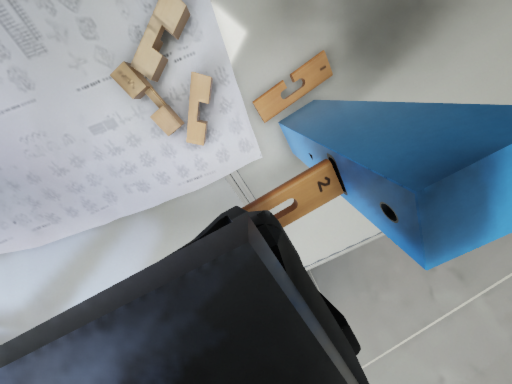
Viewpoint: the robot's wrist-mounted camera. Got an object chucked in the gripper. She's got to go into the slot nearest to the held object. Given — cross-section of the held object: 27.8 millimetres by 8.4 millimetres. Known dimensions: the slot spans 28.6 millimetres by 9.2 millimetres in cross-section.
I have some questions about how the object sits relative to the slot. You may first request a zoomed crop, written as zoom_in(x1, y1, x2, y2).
zoom_in(260, 130, 380, 250)
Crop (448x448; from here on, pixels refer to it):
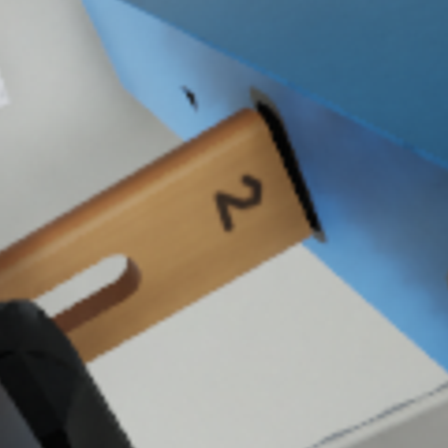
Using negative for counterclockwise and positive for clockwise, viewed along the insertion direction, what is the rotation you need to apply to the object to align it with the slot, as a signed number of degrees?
+8°
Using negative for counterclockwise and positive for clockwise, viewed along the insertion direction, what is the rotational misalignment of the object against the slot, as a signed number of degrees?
-8°
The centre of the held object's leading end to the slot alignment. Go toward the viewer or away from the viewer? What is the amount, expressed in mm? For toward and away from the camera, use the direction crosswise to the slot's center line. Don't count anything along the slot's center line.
Can't tell exactly from this view: probably between 8.0 mm toward and 2.0 mm away. A closer look or another angle would help.
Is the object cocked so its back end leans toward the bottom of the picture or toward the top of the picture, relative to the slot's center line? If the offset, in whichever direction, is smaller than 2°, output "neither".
neither
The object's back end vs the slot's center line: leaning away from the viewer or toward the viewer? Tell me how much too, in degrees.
Toward, 4°
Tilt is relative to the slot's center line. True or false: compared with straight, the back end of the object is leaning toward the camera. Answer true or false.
true
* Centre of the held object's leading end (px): [277, 173]
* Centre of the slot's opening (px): [288, 168]
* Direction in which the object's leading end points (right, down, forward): [0.86, -0.51, -0.07]
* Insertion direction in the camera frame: [0.86, -0.50, -0.13]
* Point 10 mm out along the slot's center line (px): [238, 196]
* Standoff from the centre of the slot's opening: 2.2 mm
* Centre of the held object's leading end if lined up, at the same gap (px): [277, 174]
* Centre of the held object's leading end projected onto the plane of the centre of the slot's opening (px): [288, 167]
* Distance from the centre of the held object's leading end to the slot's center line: 0.4 mm
